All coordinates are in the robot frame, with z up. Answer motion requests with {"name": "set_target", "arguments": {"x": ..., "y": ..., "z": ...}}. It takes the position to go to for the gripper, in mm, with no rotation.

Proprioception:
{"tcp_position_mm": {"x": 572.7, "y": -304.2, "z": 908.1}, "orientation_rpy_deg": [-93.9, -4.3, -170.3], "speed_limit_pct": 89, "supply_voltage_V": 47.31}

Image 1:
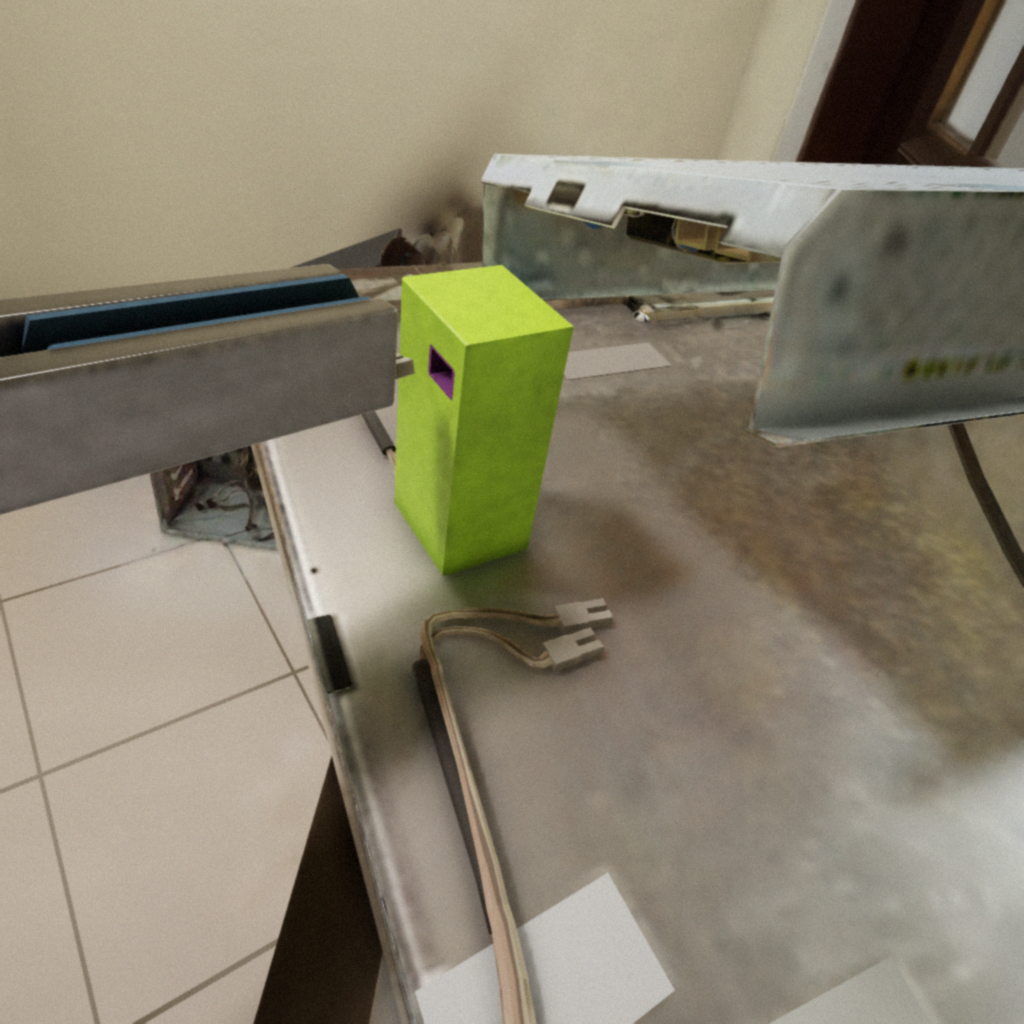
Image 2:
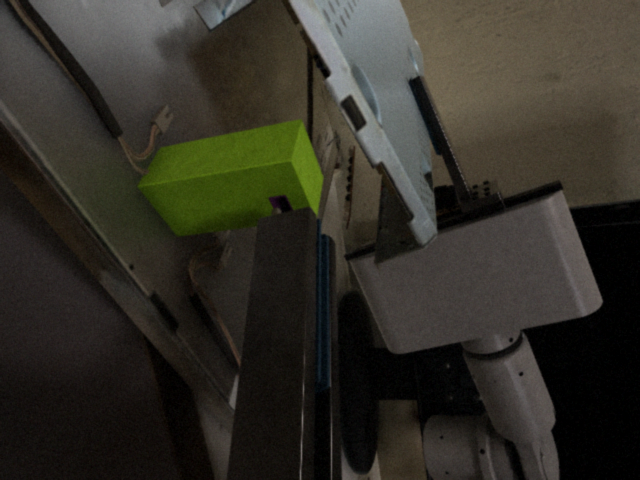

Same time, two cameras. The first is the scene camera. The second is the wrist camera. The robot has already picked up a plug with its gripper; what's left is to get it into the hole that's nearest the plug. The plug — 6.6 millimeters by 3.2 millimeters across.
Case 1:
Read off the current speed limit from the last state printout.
89%
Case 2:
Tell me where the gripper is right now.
{"x": 572.7, "y": -304.2, "z": 908.1}
